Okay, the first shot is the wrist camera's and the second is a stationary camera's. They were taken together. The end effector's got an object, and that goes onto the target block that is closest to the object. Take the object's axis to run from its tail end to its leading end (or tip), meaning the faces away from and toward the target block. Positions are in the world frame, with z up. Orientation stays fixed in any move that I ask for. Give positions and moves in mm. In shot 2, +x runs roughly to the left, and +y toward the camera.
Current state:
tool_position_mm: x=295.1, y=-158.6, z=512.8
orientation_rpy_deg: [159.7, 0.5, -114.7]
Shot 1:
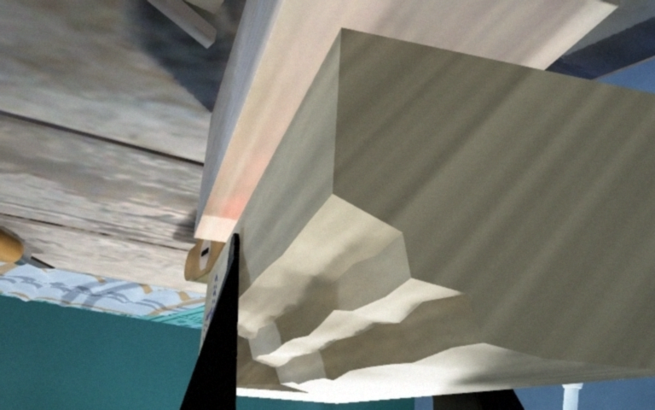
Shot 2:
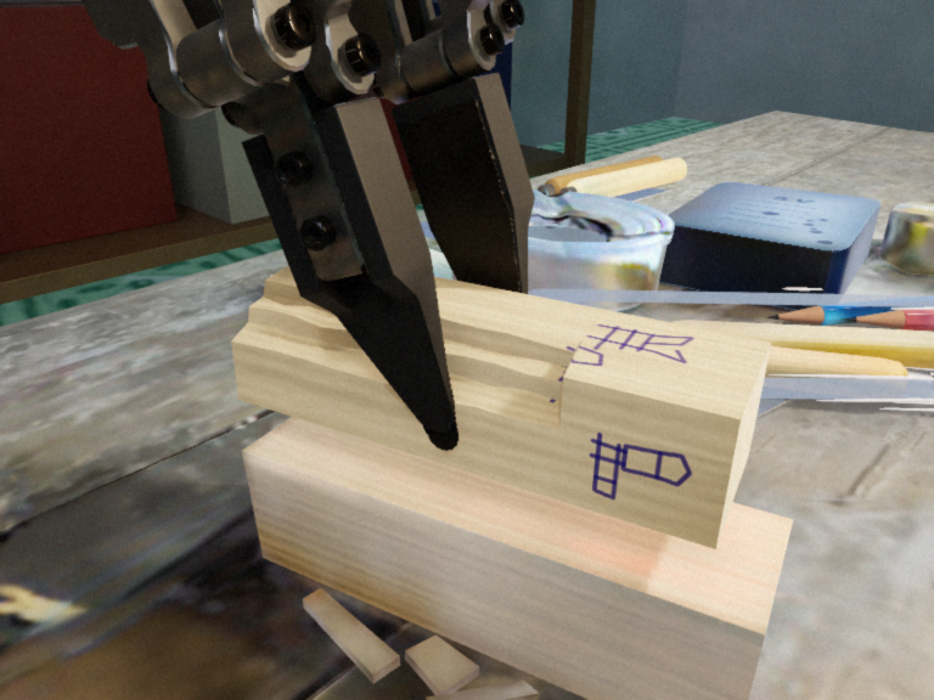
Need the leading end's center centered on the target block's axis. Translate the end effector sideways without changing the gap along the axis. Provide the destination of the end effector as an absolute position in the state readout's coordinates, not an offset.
x=290.9, y=-153.9, z=512.8
